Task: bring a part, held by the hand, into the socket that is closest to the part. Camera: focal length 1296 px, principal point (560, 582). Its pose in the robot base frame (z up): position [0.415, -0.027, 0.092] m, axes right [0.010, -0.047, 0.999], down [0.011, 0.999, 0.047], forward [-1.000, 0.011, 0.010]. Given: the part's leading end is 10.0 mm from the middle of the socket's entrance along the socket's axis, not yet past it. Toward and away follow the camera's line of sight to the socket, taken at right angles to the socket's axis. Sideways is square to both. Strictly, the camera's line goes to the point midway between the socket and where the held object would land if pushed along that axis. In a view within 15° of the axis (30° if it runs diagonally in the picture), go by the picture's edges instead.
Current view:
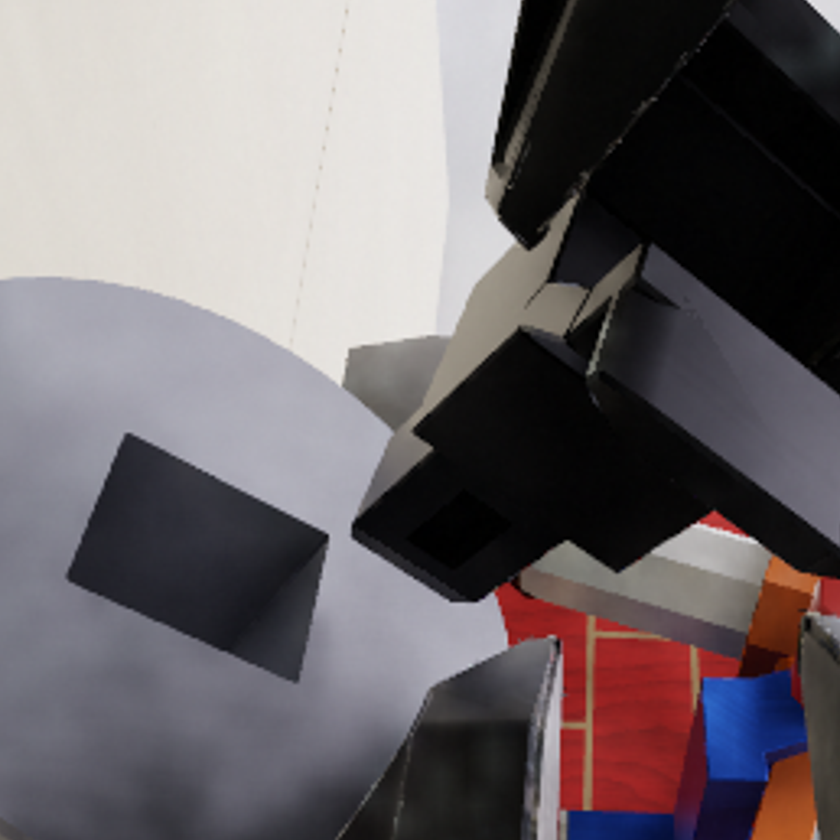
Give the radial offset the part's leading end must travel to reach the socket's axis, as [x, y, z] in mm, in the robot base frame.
[6.9, -3.4, -10.7]
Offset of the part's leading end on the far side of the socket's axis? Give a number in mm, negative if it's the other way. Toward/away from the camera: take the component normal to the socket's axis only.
6.6
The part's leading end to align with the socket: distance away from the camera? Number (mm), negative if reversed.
-6.6
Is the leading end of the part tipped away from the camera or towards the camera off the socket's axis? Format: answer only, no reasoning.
Away
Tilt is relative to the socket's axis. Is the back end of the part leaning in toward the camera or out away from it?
toward
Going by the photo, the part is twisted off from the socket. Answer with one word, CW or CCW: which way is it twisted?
CW
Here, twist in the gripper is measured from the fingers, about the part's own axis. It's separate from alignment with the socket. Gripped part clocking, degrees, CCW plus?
-7°
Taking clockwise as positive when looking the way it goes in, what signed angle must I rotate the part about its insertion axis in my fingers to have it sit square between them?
-7°
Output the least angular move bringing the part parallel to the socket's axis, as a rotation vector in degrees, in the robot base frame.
[5, -4, -9]
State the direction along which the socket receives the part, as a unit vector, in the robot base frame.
[-0.58, 0.59, -0.56]
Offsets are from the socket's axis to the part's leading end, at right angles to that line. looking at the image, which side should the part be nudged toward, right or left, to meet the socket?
left
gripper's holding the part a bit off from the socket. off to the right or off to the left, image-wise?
to the right
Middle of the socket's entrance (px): (210, 555)
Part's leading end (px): (415, 534)
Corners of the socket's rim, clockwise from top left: (125, 430), (330, 535), (298, 684), (64, 579)
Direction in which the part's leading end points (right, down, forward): [-0.59, 0.40, 0.70]
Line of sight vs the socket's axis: 45 degrees
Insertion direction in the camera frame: [-0.60, 0.55, 0.58]
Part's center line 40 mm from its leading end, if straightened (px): (747, 174)
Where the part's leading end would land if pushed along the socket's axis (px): (353, 601)
